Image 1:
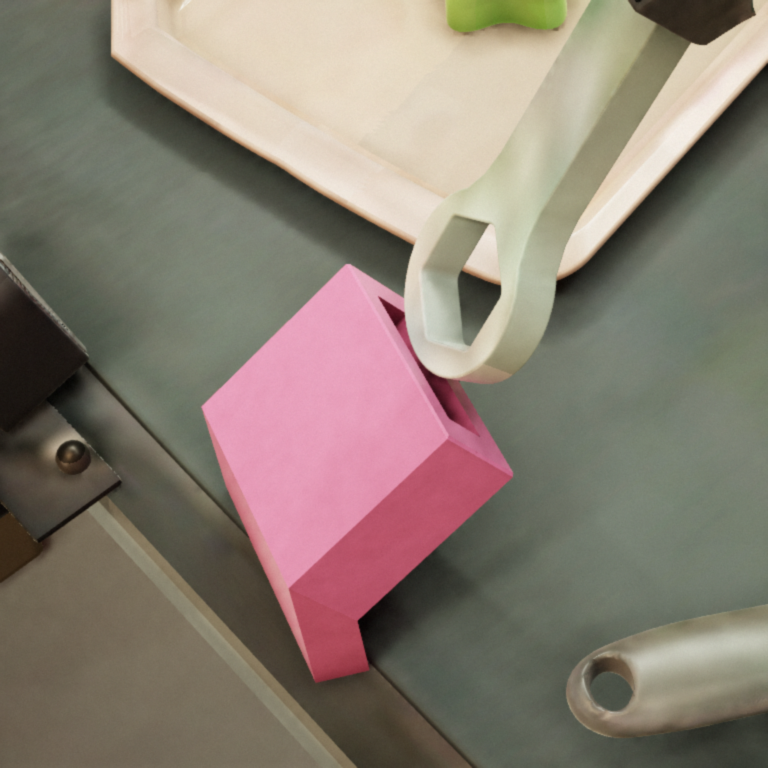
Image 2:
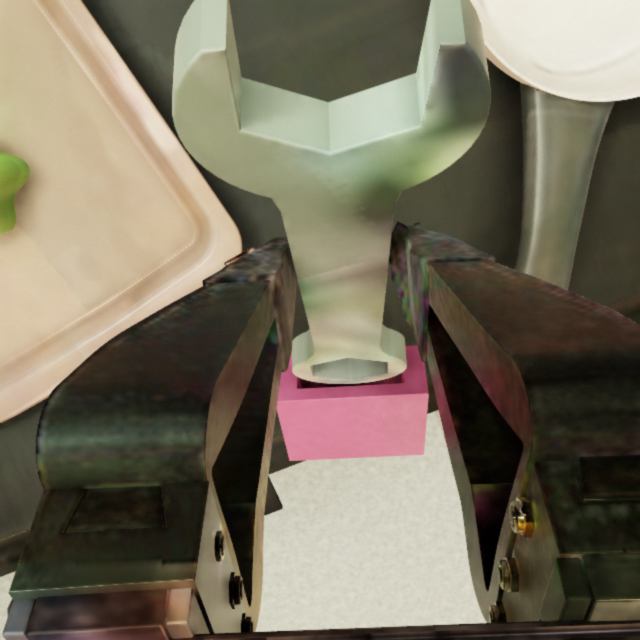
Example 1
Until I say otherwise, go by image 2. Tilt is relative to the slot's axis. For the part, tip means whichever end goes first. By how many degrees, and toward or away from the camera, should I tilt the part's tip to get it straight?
20 degrees, toward the camera.

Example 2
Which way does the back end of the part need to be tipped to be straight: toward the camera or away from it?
The back end needs to be tipped away from the camera.
